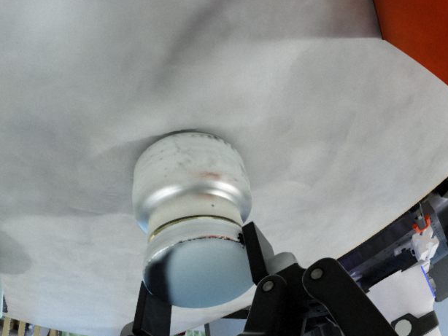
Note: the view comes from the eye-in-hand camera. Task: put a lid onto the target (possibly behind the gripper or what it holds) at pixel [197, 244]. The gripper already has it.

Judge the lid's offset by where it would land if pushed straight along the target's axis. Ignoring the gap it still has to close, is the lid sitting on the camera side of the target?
Yes
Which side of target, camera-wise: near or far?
Near.
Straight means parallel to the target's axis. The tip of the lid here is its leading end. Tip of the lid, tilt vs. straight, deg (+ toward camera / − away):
-15°
